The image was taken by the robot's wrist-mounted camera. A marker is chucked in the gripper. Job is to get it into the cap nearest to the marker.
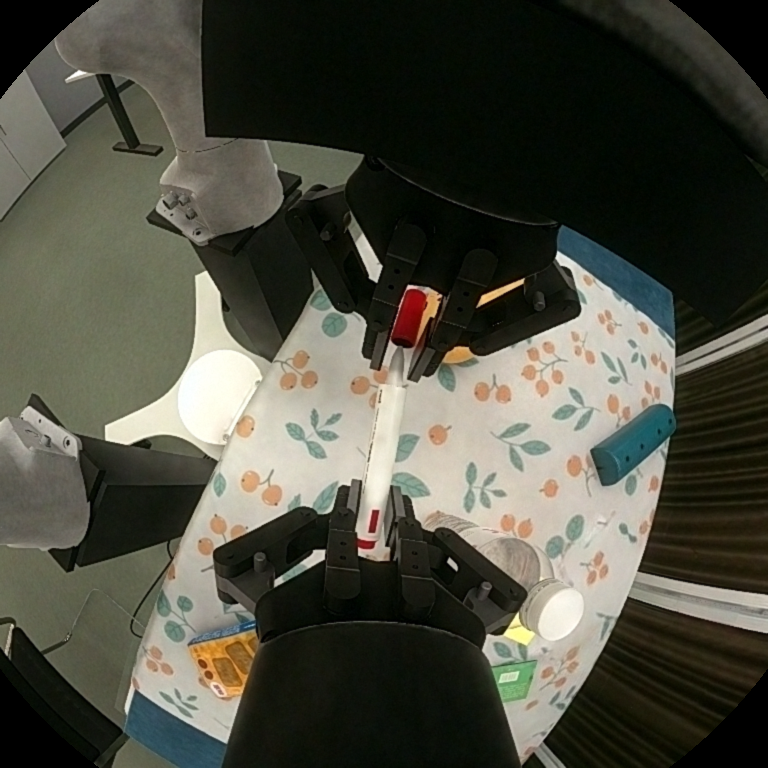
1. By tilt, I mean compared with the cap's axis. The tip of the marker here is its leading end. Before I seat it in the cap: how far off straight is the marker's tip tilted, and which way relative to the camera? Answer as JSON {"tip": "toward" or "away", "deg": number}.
{"tip": "toward", "deg": 10}
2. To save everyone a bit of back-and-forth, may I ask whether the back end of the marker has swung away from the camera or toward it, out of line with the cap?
Away
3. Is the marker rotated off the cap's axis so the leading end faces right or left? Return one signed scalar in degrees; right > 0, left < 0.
-6
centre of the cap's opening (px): (402, 343)
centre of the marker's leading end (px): (400, 346)
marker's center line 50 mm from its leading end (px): (386, 425)
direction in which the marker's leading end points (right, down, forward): [0.17, -0.98, 0.11]
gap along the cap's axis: 3 mm
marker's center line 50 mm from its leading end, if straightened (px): (378, 422)
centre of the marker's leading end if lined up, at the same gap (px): (401, 346)
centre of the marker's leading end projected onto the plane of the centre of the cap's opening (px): (401, 342)
